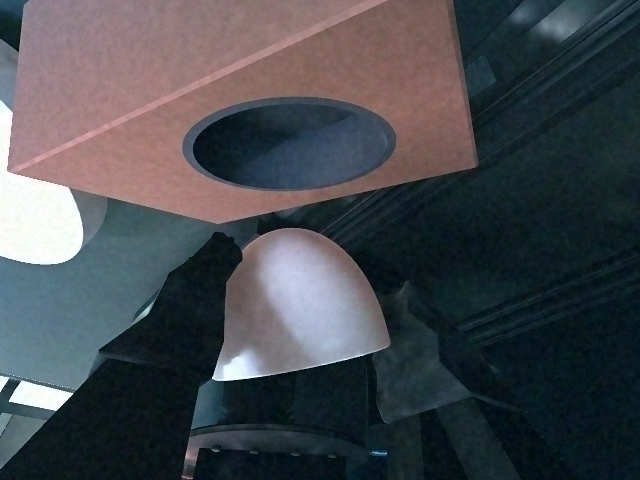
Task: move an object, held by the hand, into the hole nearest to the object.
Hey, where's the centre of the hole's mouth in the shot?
[292, 157]

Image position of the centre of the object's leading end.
[282, 231]

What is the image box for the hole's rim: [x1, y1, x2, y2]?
[192, 103, 386, 188]

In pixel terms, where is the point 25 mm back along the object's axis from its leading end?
[300, 340]

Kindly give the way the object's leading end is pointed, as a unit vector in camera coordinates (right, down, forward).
[-0.18, -0.95, 0.24]

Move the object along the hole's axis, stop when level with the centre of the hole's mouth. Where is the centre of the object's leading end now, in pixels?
[279, 177]

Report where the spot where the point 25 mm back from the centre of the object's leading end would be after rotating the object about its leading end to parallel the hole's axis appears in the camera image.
[288, 342]

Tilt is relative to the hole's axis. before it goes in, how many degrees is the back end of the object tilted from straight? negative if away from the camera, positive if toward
+4.1°

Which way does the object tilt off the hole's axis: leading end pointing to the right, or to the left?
Left

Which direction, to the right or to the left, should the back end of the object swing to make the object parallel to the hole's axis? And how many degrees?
Left, 6.0°

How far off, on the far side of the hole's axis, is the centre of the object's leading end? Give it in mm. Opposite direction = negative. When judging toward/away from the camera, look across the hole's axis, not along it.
11

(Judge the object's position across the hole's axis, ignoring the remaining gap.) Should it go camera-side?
Yes.
